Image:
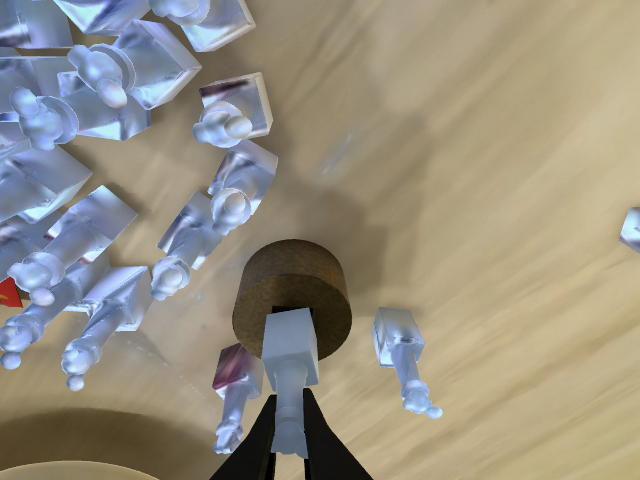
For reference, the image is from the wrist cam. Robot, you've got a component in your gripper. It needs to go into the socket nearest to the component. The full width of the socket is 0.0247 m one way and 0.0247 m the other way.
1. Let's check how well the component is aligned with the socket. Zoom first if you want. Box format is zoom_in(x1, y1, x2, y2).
zoom_in(130, 260, 350, 480)
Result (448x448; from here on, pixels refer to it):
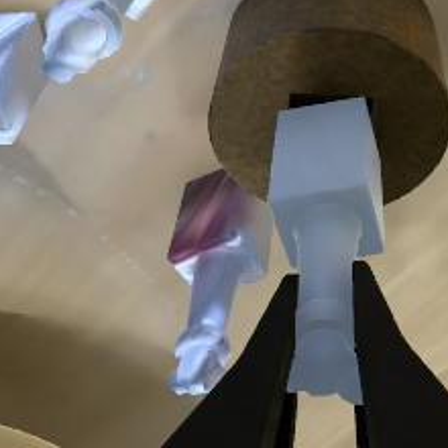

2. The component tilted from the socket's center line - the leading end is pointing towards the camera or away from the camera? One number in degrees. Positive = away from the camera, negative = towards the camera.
+0.8

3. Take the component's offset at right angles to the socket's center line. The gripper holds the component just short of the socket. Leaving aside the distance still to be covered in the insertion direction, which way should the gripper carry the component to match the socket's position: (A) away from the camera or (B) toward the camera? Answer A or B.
B

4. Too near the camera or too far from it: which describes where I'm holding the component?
Too far from it.

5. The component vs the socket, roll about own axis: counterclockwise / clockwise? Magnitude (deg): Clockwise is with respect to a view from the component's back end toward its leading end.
17.1° counterclockwise

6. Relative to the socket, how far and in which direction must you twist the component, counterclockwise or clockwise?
Twist it 17.1° clockwise.

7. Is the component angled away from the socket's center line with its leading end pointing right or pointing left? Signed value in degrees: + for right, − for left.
+0.3

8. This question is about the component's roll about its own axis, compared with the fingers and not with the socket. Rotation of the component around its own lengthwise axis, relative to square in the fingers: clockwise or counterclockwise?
Counterclockwise

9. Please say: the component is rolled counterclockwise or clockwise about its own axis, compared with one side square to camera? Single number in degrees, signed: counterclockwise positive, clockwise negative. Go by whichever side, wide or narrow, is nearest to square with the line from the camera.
+13.7

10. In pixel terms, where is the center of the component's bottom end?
(330, 135)

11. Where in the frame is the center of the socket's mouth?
(331, 130)

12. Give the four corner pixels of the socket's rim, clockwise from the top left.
(289, 92), (380, 98), (370, 165), (284, 161)

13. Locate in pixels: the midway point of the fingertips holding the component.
(326, 287)

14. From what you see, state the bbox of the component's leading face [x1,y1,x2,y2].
[277, 94, 380, 174]

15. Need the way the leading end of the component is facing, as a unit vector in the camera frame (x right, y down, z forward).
[-0.05, -0.46, 0.89]

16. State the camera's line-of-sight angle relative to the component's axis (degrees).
41.1

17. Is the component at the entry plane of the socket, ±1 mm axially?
Yes

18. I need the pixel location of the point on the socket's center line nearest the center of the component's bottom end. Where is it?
(331, 131)

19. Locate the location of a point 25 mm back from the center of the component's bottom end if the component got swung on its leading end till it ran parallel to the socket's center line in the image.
(328, 204)

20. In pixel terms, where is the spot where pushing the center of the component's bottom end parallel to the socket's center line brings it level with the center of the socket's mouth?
(330, 134)

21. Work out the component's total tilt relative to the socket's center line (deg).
0.9
